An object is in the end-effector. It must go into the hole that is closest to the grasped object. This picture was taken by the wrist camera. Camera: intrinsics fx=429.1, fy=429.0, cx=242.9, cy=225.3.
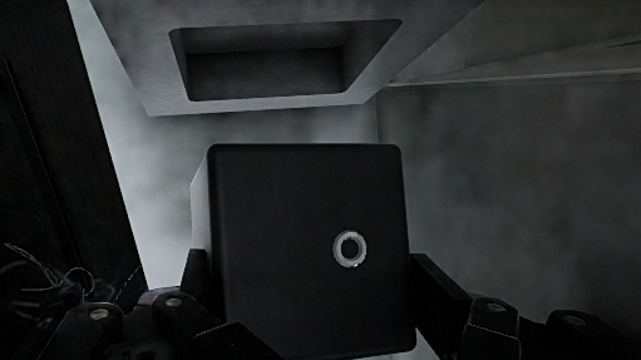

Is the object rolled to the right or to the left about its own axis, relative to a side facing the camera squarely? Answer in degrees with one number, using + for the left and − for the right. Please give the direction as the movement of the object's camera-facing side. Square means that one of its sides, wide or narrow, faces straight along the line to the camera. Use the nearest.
-21
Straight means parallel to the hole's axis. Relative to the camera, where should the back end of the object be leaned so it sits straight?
Away from the camera
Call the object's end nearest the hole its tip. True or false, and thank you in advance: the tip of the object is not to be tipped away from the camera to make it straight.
True
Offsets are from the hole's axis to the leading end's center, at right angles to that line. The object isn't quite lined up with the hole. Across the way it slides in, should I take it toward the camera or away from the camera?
toward
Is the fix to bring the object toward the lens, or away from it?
Toward the lens, 15 mm.
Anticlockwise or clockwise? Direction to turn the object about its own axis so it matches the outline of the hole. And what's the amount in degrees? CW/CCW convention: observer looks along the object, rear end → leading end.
Anticlockwise, 10°
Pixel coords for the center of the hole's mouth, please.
(276, 68)
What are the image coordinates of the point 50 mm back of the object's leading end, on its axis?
(290, 280)
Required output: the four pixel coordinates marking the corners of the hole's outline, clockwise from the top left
(168, 28), (415, 17), (343, 93), (183, 102)
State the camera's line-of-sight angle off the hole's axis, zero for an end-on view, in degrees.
70°
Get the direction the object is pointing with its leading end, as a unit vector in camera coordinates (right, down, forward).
[-0.07, -1.00, 0.07]
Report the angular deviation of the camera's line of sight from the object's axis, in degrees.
78°
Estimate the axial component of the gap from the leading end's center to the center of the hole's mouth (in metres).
0.036 m
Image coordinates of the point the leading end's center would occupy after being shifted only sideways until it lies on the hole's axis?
(283, 158)
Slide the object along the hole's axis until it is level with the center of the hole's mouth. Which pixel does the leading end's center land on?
(275, 81)
